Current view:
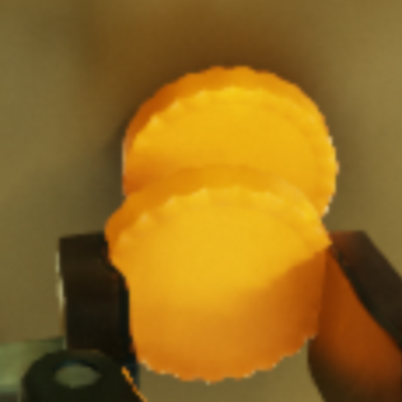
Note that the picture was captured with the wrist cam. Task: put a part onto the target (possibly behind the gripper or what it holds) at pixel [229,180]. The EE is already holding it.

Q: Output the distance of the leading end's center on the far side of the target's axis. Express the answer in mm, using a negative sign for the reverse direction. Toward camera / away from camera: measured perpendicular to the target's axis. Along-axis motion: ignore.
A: 0.1

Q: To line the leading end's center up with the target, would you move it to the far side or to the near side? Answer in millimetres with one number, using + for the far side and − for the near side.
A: -0.1

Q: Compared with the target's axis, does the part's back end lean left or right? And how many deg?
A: right, 4 degrees

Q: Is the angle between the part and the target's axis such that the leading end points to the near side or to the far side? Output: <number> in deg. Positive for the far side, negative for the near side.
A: 2

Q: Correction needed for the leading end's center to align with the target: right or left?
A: right

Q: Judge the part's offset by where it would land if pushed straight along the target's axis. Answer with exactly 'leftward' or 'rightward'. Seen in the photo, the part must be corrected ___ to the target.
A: rightward
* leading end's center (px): (210, 260)
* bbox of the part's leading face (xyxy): [95, 161, 326, 350]
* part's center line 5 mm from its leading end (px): (216, 282)
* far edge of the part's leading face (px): (224, 348)
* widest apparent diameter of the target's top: 214 px
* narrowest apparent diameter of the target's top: 174 px
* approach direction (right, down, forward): [0.04, -0.49, 0.87]
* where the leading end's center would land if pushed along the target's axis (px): (200, 184)
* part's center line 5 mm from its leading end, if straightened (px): (213, 284)
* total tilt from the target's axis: 5 degrees
